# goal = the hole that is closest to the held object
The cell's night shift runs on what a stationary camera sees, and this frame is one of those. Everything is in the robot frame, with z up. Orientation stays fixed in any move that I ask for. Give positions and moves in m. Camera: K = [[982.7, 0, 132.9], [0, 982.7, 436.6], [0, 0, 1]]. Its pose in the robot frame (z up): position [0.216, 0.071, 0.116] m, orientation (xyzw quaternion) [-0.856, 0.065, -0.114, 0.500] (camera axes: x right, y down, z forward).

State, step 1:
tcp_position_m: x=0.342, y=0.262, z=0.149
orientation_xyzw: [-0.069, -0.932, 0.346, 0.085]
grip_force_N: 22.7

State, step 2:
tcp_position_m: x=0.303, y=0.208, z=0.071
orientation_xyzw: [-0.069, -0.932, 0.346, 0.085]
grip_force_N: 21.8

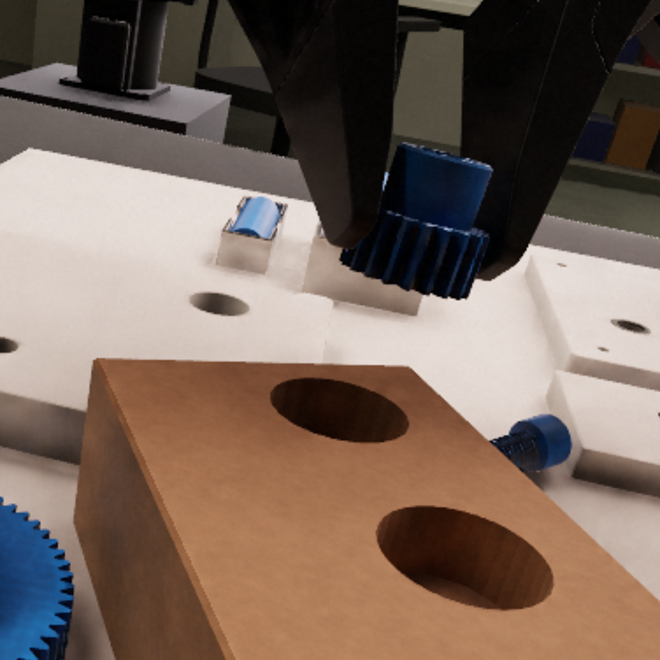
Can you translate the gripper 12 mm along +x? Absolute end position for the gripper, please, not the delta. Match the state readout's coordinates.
x=0.315, y=0.208, z=0.071
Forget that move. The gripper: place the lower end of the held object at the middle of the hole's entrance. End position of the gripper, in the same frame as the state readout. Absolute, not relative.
x=0.297, y=0.206, z=0.047
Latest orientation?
[-0.069, -0.932, 0.346, 0.085]
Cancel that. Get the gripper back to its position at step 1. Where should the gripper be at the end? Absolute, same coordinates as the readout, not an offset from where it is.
x=0.342, y=0.262, z=0.149
